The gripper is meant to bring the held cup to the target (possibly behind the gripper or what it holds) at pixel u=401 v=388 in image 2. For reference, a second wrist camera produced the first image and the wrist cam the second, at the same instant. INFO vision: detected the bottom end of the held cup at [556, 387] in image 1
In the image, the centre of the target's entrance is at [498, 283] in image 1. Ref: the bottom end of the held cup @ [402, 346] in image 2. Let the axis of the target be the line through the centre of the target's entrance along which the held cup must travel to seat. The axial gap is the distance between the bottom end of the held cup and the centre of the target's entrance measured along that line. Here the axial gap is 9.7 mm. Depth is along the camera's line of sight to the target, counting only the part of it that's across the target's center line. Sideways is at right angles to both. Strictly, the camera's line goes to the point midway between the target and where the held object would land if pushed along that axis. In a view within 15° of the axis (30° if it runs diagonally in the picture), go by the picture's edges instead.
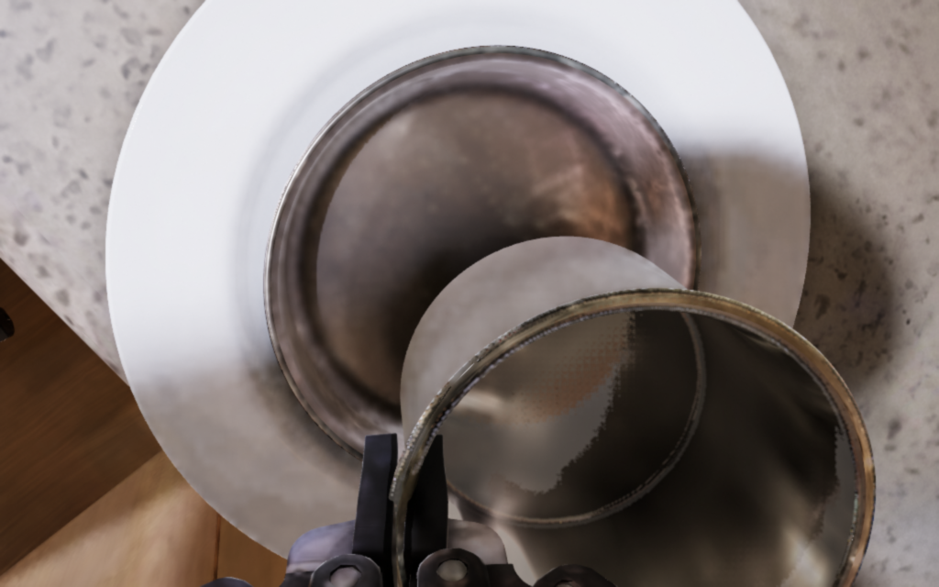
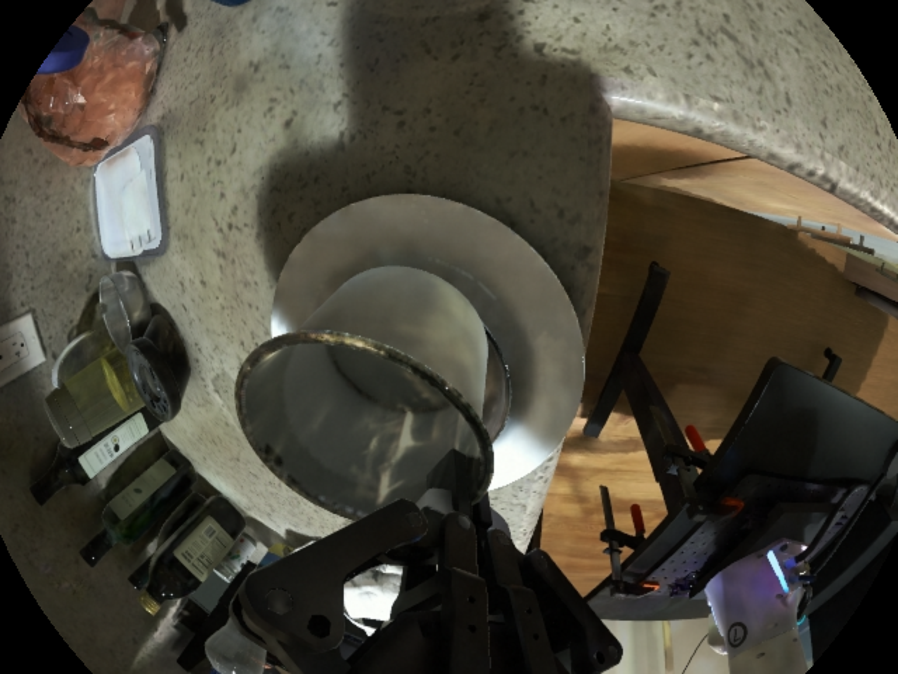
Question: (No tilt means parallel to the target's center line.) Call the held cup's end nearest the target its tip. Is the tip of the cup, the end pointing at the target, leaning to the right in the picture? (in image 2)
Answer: No
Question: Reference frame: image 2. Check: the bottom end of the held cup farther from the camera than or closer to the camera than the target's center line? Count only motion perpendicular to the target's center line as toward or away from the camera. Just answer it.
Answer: Closer
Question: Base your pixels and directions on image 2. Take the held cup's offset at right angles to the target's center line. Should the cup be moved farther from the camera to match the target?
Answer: Yes
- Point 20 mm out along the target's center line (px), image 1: [520, 301]
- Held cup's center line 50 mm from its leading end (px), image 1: [599, 466]
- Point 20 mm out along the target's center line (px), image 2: [389, 406]
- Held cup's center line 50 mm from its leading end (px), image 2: [374, 406]
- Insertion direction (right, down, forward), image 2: [0.25, -0.38, 0.89]
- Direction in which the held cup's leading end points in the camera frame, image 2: [0.12, -0.48, 0.87]
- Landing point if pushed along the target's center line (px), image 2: [408, 339]
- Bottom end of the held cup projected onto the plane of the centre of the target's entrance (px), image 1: [544, 376]
